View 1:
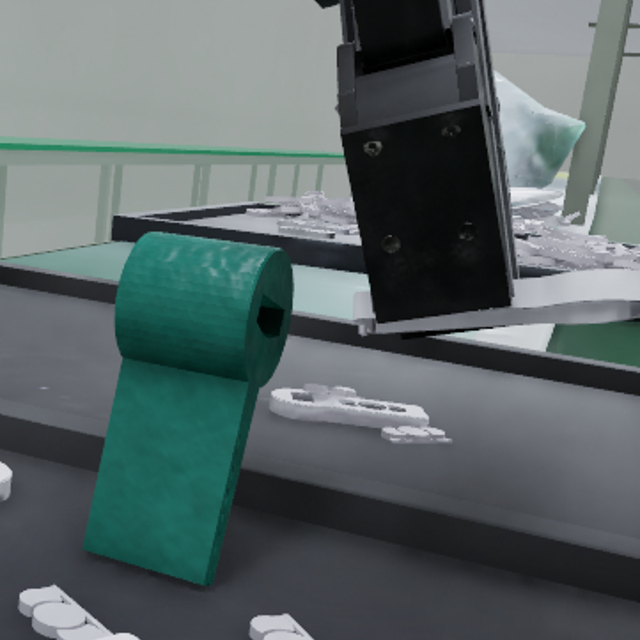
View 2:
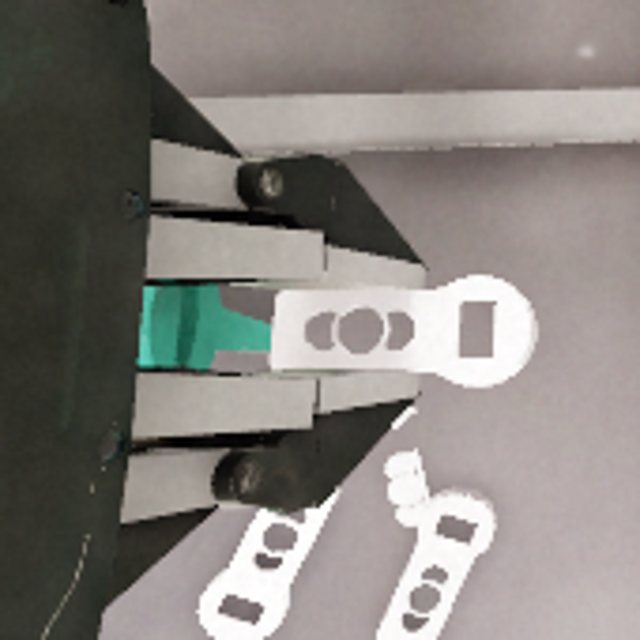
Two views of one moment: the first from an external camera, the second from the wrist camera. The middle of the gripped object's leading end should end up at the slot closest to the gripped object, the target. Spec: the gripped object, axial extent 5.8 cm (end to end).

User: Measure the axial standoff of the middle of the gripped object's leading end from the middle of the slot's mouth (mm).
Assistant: 20.7 mm
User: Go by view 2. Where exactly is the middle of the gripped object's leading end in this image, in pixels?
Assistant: (282,331)
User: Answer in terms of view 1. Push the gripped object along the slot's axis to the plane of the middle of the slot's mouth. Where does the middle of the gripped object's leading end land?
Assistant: (270,303)
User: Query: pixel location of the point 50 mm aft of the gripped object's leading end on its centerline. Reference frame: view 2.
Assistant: (499,331)
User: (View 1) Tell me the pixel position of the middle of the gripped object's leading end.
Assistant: (360,317)
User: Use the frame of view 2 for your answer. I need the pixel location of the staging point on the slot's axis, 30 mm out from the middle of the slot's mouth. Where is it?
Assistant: (331,322)
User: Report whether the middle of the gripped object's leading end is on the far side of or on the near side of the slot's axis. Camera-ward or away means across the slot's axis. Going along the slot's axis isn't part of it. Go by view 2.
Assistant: near side
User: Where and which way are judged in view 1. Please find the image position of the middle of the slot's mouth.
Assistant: (270,319)
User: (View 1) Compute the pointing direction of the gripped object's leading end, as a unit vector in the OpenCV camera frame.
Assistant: [-0.89, 0.05, 0.45]
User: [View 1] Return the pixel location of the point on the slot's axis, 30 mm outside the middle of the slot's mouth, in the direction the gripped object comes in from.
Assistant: (401,341)
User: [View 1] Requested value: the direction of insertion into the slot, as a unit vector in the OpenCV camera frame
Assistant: [-0.87, -0.18, 0.46]
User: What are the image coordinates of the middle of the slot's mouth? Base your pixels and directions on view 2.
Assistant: (188,321)
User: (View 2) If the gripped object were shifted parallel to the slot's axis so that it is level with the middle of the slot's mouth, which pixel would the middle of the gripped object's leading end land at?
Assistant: (180,331)
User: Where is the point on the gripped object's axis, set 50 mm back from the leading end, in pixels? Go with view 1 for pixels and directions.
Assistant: (613,300)
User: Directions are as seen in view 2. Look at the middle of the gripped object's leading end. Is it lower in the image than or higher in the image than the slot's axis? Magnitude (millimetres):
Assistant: lower, 2.2 mm
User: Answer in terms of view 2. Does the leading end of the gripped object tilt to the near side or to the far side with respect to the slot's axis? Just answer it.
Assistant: far side
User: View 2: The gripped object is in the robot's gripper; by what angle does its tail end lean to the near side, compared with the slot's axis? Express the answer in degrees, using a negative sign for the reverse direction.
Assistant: +13
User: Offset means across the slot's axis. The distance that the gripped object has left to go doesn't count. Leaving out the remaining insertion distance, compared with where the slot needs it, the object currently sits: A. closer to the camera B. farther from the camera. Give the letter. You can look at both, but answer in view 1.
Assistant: A
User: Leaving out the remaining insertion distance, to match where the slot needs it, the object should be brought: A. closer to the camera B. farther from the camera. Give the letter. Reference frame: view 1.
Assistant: B
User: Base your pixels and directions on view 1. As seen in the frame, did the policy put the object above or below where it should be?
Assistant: Above
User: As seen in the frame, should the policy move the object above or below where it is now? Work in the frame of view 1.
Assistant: Below
